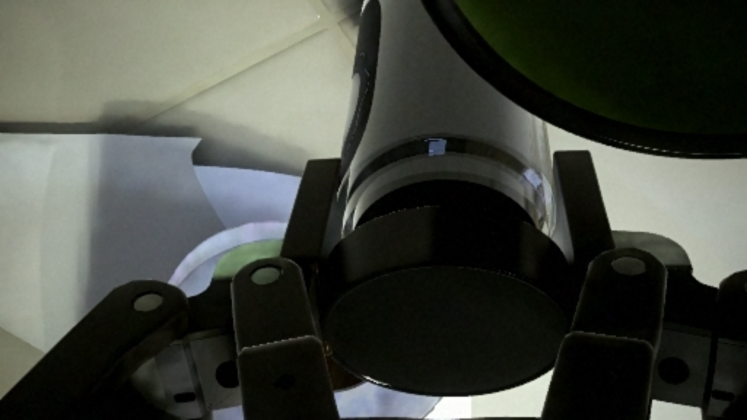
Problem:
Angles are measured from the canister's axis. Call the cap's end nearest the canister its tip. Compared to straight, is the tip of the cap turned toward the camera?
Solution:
Yes
